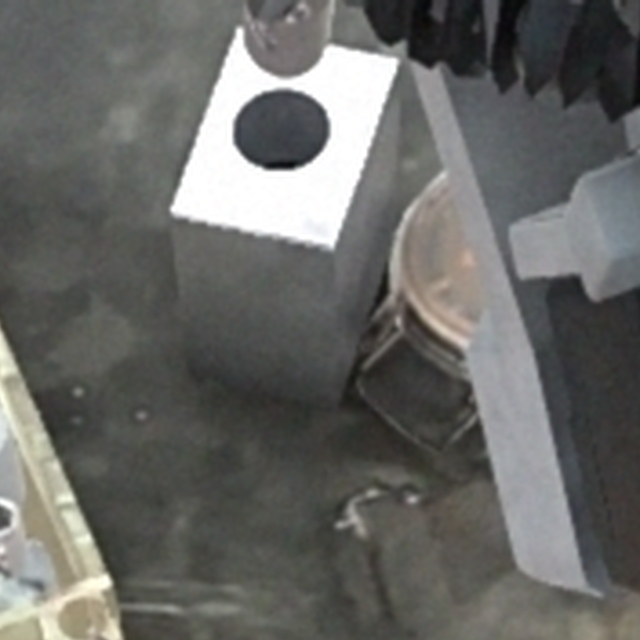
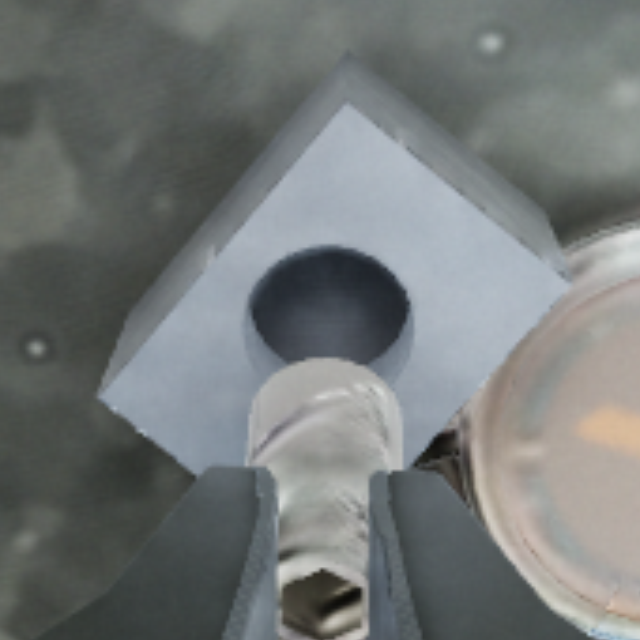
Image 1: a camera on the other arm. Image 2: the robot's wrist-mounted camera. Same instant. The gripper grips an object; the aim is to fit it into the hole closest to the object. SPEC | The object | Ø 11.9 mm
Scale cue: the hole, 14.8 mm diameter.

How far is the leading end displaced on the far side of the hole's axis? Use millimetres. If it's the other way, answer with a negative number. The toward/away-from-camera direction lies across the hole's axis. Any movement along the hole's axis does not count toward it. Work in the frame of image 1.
-2.8
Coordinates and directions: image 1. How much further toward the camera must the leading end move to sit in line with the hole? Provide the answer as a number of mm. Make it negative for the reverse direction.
-2.8
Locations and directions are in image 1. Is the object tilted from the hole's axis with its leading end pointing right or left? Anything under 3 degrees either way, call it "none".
left
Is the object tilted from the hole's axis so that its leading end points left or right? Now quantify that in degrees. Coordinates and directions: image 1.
left, 5.8 degrees
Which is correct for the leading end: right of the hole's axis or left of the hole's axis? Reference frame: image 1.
right
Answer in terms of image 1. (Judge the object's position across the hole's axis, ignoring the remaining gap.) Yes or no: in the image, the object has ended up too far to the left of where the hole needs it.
No
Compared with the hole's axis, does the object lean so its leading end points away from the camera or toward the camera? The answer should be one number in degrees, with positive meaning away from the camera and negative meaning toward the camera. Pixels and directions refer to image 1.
15.1
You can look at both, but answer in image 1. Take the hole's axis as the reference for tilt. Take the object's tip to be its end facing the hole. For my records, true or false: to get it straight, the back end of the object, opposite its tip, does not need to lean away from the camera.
False
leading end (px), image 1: (284, 37)
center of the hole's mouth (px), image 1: (281, 129)
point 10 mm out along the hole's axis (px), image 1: (279, 71)
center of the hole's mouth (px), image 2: (328, 329)
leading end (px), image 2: (325, 419)
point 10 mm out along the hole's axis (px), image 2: (327, 357)
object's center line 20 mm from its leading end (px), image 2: (322, 565)
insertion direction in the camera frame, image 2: [0.11, -0.25, 0.96]
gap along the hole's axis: 18.2 mm
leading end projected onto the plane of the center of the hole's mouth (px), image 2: (327, 362)
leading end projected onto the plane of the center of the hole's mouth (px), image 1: (288, 145)
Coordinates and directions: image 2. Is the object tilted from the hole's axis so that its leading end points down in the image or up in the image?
up
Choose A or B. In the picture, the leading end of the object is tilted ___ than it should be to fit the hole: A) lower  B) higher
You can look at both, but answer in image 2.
B
